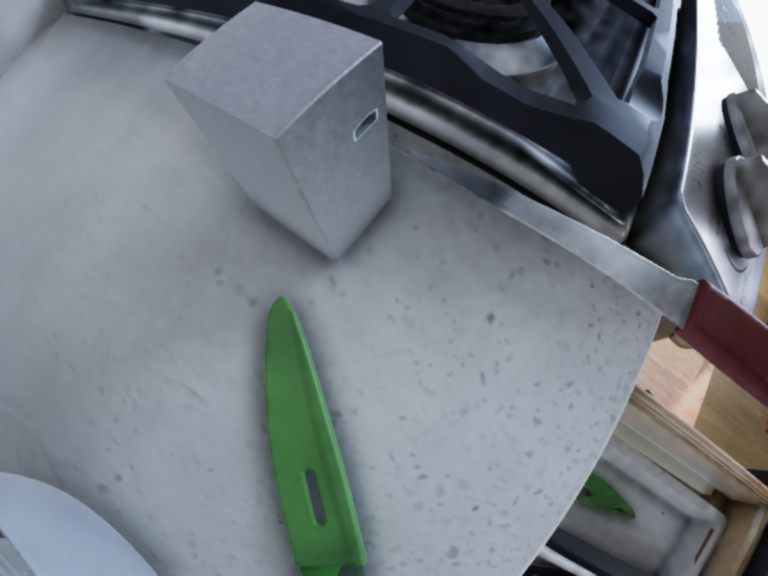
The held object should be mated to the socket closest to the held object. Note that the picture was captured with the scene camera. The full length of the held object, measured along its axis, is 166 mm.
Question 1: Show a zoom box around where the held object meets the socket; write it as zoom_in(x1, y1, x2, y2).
zoom_in(210, 0, 480, 270)
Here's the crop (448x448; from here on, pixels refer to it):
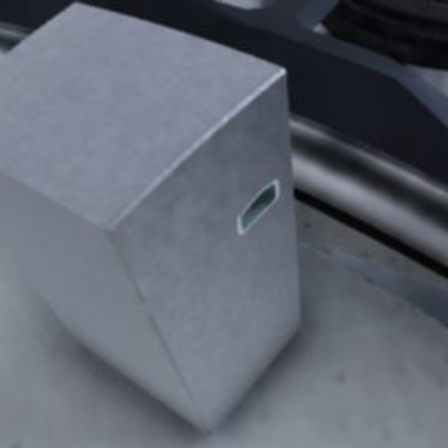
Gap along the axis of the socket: 12.4 mm
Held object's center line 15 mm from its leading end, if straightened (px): [388, 293]
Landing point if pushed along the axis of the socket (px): [233, 205]
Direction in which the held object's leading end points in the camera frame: [-0.82, -0.49, 0.30]
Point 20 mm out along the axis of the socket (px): [362, 263]
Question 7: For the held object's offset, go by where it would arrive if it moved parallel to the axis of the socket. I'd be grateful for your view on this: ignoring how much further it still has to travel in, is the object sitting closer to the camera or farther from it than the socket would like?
closer
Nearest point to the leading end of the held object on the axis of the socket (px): [322, 240]
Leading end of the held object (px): [300, 241]
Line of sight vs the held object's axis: 64°
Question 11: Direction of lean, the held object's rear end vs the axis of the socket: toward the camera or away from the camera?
Toward
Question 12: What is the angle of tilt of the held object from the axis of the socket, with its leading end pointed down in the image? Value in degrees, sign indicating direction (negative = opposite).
6
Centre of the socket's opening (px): [258, 205]
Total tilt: 8°
